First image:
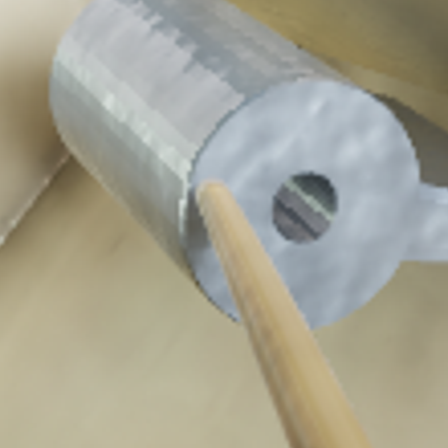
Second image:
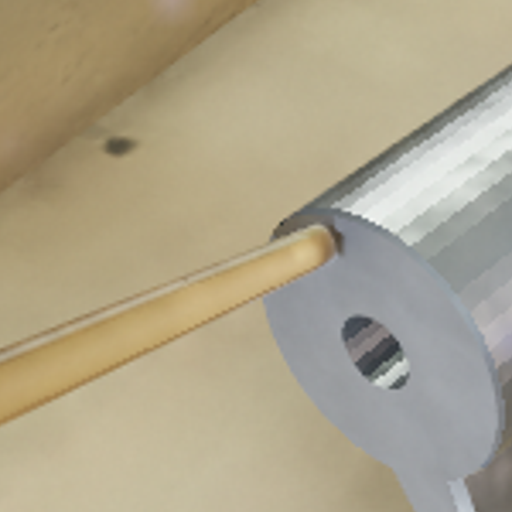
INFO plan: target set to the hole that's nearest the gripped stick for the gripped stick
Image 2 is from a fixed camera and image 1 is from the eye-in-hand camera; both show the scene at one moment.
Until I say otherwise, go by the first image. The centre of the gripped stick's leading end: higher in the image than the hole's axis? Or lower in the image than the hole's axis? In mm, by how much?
higher, 3.1 mm

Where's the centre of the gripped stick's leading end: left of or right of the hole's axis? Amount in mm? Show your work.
Leading end at (212, 193), hole at (304, 207)
Gap along the axis ≈ 0.9 mm
Pushed straight in, it lands at (208, 190)
Its miss has a component of 97.1 px left
Scale that way ≈ 9.6 px/mm
Offset = 97.1 / 9.6 = 10.1 mm
=> left, 10.1 mm

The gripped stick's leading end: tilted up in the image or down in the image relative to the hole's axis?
up

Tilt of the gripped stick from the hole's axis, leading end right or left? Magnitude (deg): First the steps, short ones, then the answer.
Leading end at (212, 193)
30 mm back along its center line: (282, 344)
If it were straight, that would be at (338, 310)
The difference has a component of 54.8 px left
At about 11.41 px/mm, that's 54.8 / 11.41 = 4.8 mm
Its tail end leans asin(4.8 / 30) = 9° that way, so its leading end points right
=> right, 9°
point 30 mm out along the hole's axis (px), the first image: (443, 323)
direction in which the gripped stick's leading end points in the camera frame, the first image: [-0.20, -0.19, 0.96]
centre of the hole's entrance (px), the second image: (375, 352)
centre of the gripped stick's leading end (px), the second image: (324, 243)
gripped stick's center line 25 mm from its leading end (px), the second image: (44, 366)
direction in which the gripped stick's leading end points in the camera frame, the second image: [0.70, -0.43, 0.56]
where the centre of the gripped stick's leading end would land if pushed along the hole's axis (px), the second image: (331, 238)

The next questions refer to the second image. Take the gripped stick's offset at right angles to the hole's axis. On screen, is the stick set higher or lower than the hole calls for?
higher

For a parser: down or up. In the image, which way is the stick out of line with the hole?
up
